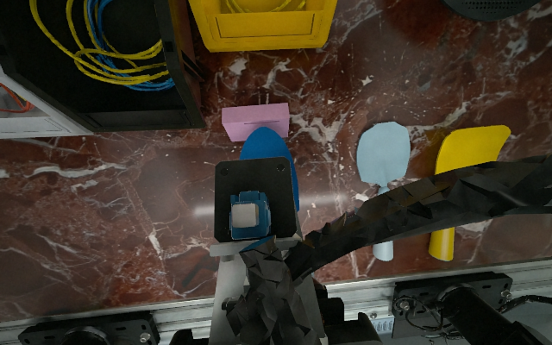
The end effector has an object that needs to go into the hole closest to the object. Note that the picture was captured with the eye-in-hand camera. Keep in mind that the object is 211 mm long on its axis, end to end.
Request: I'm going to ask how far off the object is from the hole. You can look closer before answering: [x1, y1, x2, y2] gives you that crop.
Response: [220, 80, 320, 180]
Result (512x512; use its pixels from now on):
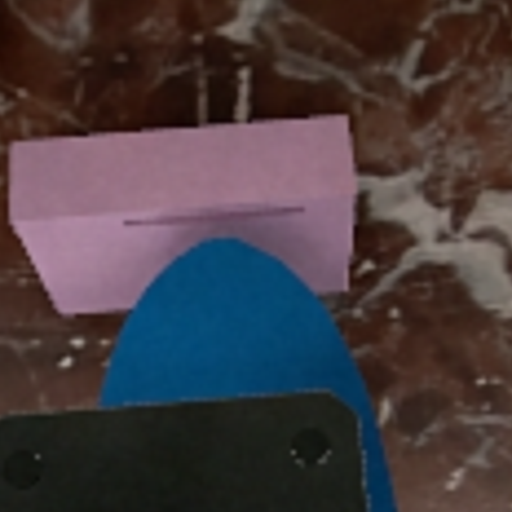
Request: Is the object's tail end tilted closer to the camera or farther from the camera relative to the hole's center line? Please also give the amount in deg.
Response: Farther, 19 degrees
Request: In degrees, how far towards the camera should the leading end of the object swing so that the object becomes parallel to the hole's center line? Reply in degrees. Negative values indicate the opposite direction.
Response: -19
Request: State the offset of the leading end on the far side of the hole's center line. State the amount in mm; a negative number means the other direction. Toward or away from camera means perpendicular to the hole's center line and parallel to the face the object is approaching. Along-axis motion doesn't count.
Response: 0
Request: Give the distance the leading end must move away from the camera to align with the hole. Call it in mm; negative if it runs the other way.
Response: 0
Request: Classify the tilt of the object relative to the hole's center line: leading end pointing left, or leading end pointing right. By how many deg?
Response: 0 degrees
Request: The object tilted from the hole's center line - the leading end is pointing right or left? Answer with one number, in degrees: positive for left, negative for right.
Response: 0
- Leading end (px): (219, 238)
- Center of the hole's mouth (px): (215, 217)
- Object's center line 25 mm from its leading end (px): (229, 365)
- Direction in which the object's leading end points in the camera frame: [-0.08, -1.00, -0.01]
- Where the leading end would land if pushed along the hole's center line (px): (218, 218)
